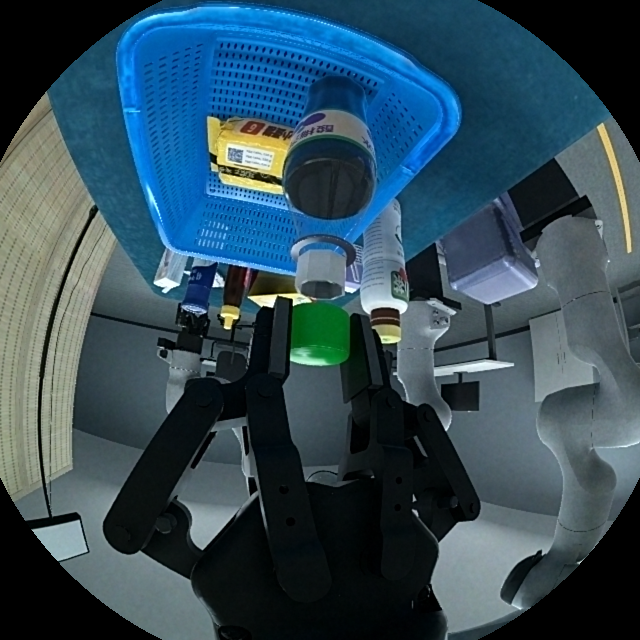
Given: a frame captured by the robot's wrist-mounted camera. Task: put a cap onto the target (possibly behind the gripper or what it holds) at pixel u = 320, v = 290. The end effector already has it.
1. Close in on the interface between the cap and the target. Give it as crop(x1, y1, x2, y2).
crop(220, 250, 370, 400)
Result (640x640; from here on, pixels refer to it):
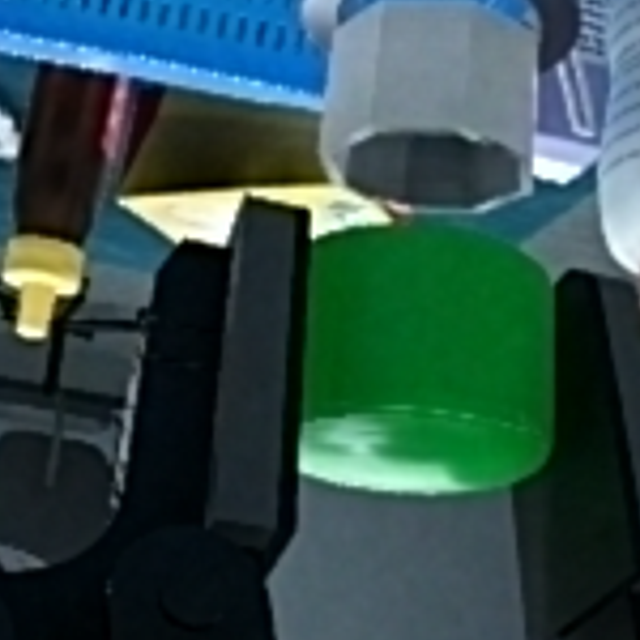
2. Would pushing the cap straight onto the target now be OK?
Not yet. Tilt the cap's rear end 8.9° away from the camera, pivoting on its leading end. Shift the cap 1.7 mm towards the camera. Then slide it straight on.
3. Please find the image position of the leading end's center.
(414, 291)
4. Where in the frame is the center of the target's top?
(427, 173)
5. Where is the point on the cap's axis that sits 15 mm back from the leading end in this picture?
(405, 420)
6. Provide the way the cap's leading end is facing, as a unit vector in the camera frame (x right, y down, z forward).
[0.05, -0.90, 0.43]
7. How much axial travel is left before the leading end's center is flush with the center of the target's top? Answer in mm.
13.6 mm
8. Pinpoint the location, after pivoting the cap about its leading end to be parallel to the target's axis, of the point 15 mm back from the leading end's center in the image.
(403, 426)
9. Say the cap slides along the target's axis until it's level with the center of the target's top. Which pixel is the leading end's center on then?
(423, 178)
